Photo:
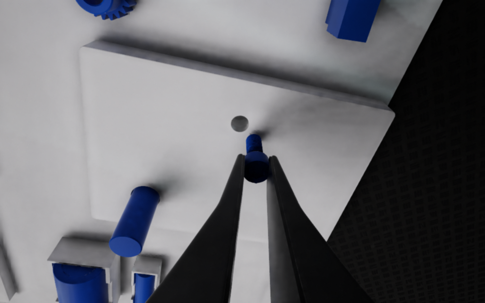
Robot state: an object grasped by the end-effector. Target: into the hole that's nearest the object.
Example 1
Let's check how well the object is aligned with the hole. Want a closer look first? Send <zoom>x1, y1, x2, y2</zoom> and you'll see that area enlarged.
<zoom>200, 90, 300, 190</zoom>
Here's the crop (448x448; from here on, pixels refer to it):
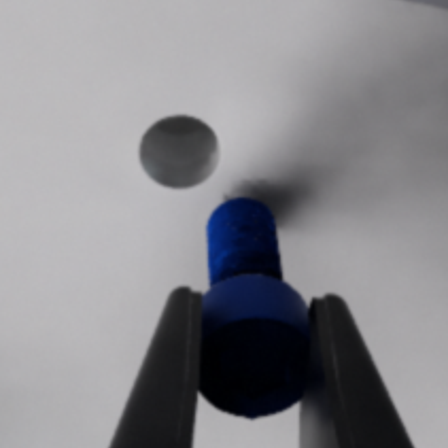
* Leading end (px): (240, 225)
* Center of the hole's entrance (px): (180, 152)
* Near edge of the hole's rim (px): (177, 116)
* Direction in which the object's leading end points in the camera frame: [-0.02, -0.54, 0.84]
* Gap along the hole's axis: 2 mm
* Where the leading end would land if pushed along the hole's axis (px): (240, 218)
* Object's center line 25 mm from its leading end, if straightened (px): (252, 351)
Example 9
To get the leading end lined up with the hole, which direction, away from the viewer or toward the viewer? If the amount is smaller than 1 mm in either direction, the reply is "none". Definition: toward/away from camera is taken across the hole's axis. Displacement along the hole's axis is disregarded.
Toward
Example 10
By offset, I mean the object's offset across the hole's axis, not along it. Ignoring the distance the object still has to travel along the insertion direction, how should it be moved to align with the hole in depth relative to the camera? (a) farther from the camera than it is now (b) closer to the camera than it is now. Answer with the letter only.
b
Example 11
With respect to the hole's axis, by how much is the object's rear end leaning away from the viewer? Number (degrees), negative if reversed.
0
